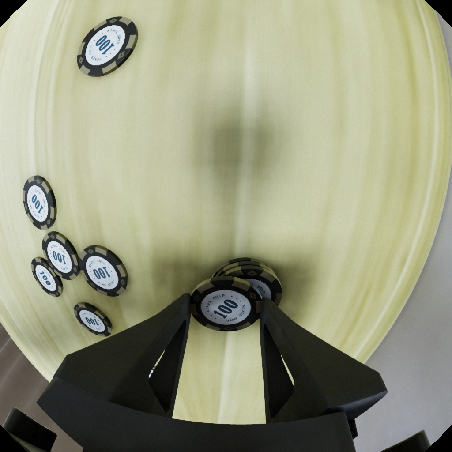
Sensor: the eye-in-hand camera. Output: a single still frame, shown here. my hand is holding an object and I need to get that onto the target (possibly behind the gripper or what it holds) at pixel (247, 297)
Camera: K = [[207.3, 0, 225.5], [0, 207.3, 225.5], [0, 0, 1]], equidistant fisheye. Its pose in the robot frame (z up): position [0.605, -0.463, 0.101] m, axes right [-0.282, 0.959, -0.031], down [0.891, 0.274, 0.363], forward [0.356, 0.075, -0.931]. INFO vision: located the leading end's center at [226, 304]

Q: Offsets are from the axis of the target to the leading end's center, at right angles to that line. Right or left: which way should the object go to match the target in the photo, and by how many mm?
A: Right, 12.2 mm
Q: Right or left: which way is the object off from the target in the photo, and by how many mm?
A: Left, 12.2 mm
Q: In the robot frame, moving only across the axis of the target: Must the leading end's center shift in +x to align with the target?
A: No
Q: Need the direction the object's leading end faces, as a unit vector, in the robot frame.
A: [-0.01, 0.00, -1.00]
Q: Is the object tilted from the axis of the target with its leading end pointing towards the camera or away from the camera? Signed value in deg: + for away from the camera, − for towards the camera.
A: 0
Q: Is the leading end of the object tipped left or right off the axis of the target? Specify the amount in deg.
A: 0°
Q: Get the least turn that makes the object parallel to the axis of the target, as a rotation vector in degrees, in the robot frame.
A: [0, 0, 0]
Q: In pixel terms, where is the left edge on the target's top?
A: [212, 298]
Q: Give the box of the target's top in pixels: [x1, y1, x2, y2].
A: [212, 268, 282, 321]
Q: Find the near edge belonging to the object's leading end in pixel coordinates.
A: [224, 275]
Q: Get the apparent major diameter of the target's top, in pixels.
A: 70 px
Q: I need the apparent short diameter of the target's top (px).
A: 52 px
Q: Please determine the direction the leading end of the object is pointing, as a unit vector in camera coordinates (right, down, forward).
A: [0.03, -0.37, 0.93]
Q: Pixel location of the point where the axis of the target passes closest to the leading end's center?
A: [248, 303]
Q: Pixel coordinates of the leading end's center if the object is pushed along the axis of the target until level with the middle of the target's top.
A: [226, 299]
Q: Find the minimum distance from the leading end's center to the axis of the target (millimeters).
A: 12.2 mm
